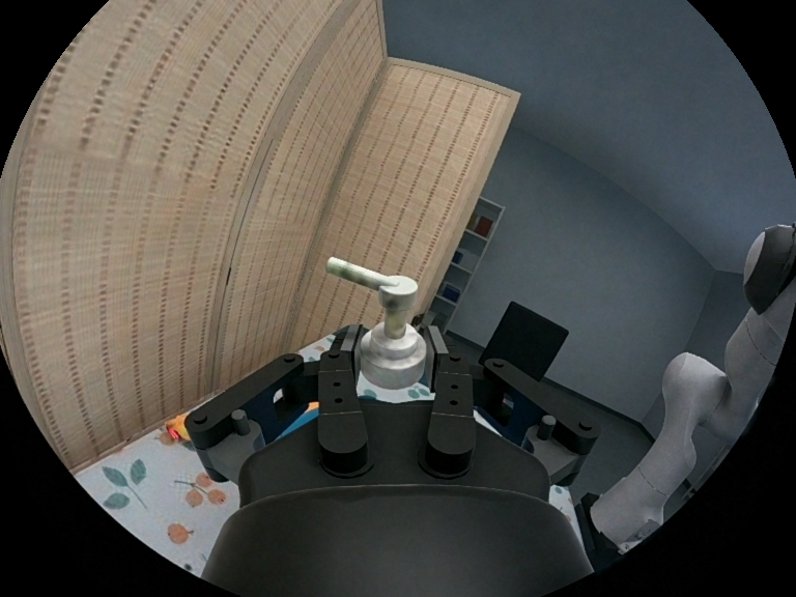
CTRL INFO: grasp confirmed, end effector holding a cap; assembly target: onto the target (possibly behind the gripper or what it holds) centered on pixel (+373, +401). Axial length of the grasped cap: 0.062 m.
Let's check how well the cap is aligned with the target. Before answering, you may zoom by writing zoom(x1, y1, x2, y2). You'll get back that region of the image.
zoom(300, 300, 440, 440)
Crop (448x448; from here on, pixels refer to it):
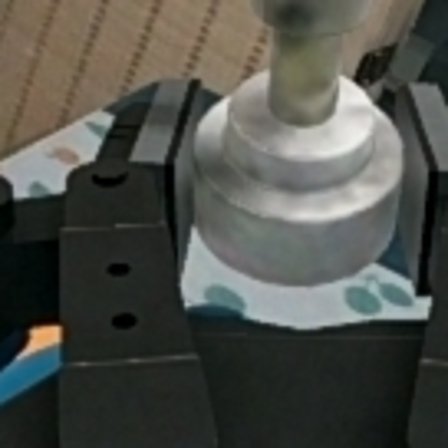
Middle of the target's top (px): (234, 323)
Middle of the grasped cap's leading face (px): (293, 212)
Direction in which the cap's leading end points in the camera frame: [-0.07, 0.85, 0.52]
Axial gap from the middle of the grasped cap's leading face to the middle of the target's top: 29.0 mm
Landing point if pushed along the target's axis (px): (234, 331)
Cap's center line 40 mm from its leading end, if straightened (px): (389, 14)
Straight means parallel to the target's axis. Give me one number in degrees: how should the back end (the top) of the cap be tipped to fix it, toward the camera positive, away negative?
-21°
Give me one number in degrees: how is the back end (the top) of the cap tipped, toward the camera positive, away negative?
+21°
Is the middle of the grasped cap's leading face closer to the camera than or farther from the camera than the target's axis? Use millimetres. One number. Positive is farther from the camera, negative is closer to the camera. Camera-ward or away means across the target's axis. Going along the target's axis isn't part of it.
-2.4
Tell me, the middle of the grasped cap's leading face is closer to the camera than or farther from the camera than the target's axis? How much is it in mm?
Closer, 2.4 mm
